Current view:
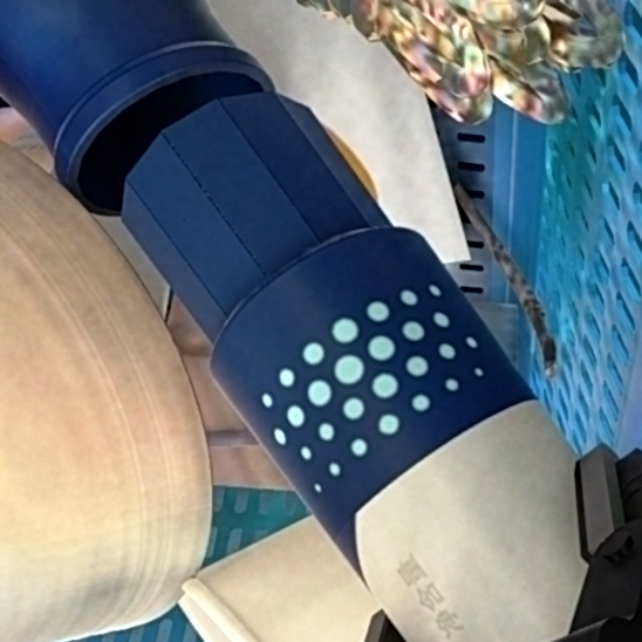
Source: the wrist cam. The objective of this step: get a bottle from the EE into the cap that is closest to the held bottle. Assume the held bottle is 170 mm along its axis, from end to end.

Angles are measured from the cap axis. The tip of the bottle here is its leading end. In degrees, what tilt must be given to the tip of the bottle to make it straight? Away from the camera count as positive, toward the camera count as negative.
-8°

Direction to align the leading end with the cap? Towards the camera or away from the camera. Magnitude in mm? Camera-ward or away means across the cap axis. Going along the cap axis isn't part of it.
Away, 18.1 mm

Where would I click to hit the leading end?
[225, 177]

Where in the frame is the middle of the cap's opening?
[177, 146]

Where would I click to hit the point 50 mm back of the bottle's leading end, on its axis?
[382, 395]

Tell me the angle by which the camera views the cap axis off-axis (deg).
66°

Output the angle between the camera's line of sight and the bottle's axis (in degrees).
60°

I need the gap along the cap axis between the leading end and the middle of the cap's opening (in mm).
16.8 mm

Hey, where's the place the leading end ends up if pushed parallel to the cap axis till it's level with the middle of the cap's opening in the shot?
[166, 94]
